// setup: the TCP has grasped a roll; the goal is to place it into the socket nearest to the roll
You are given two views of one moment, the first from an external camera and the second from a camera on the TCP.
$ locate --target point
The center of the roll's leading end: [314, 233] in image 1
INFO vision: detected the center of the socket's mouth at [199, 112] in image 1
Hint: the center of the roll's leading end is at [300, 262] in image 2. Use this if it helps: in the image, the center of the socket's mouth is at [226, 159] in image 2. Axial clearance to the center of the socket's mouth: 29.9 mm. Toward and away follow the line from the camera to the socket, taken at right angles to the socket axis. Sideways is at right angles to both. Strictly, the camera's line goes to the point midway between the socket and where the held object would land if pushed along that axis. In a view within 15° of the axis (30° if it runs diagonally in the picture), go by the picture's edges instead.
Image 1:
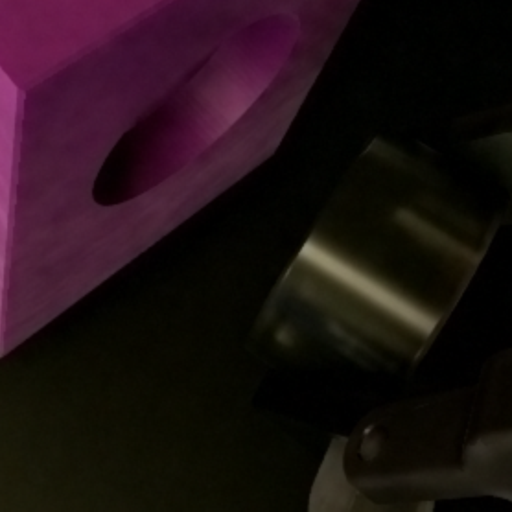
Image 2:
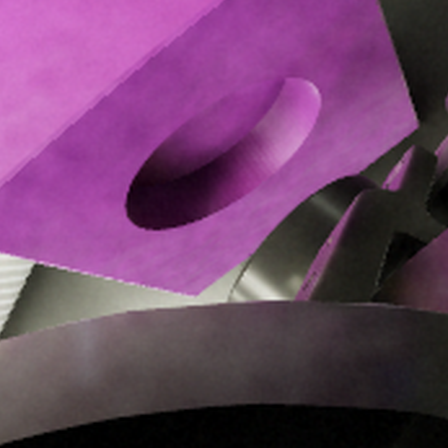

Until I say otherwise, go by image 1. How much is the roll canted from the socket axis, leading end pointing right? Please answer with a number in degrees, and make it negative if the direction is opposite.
-14
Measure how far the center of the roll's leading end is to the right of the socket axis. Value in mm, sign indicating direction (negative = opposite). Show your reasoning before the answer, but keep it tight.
Leading end at [314, 233], socket at [199, 112]
Gap along the axis ≈ 29.9 mm
Pushed straight in, it lands at [200, 112]
Its miss has a component of 1.3 px right
Scale that way ≈ 5.18 px/mm
Offset = 1.3 / 5.18 = 0.3 mm
Answer: 0.3
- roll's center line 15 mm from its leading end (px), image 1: [392, 285]
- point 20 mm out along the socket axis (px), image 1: [273, 191]
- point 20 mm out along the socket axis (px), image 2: [273, 227]
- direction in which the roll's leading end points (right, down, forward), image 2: [-0.70, -0.59, 0.41]
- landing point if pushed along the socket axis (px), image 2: [227, 158]
